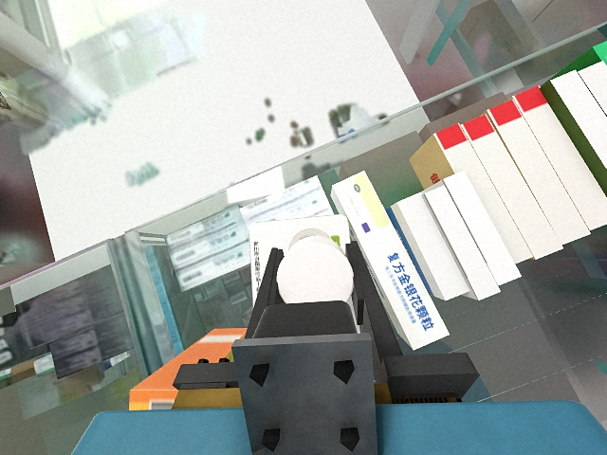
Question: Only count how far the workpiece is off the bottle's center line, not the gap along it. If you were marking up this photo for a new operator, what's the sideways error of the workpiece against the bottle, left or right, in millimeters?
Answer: Right, 4.8 mm
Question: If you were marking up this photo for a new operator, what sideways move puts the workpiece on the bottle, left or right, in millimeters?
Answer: Left, 4.8 mm
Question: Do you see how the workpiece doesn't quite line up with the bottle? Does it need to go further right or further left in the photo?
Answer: It needs to go further left.
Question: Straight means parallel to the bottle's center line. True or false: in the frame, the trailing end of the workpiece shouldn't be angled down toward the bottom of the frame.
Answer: True
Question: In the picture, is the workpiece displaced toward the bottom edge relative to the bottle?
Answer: Yes
